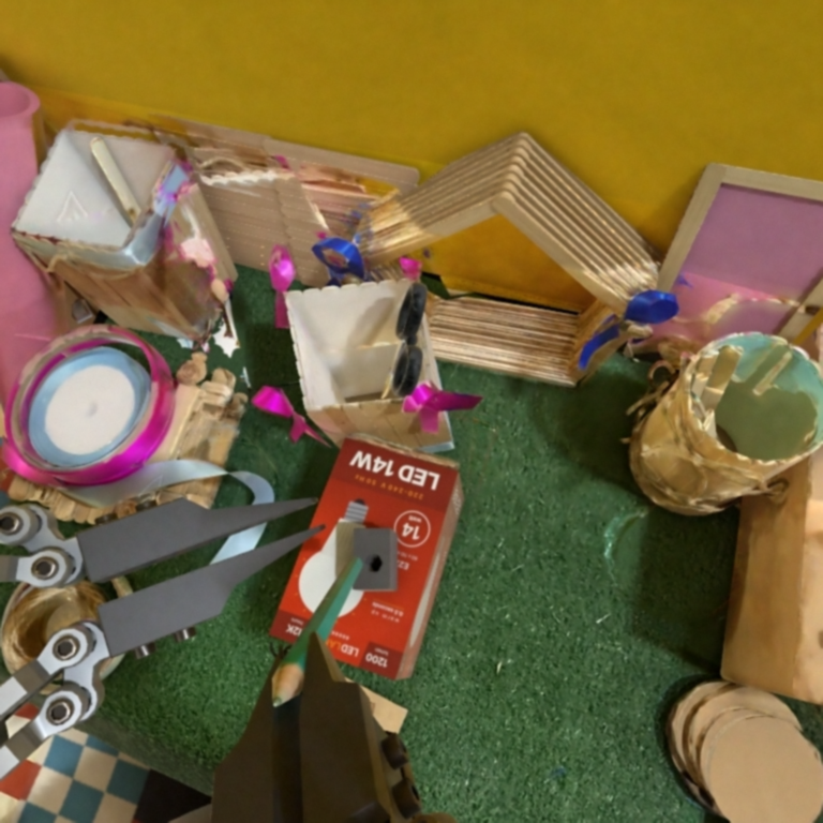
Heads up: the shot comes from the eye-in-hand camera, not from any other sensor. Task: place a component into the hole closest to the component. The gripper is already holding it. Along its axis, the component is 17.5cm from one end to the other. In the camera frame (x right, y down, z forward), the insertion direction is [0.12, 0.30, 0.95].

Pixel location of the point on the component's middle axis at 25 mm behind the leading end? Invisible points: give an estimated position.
(349, 573)
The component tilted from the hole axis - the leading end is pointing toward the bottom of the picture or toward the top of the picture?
Up
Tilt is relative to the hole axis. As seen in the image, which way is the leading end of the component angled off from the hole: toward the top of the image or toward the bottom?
top
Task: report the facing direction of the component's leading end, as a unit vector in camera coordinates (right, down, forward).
[0.00, 0.09, 1.00]
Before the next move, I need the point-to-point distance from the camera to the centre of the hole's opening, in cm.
33.6 cm
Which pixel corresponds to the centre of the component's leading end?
(354, 564)
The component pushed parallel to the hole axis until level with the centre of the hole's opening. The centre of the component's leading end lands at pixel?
(367, 568)
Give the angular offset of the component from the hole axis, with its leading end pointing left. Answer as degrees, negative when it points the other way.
7
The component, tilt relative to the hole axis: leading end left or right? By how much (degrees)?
Left, 7 deg
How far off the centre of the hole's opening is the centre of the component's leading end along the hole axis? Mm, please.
Unclear when looking along the axis: roughly 14 to 49 mm. A look from the side would settle it.
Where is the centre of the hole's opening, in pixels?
(373, 563)
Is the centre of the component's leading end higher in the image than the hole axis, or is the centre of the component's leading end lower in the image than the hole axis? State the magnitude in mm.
Lower, 2.9 mm
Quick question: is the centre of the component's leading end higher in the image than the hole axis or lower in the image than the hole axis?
Lower
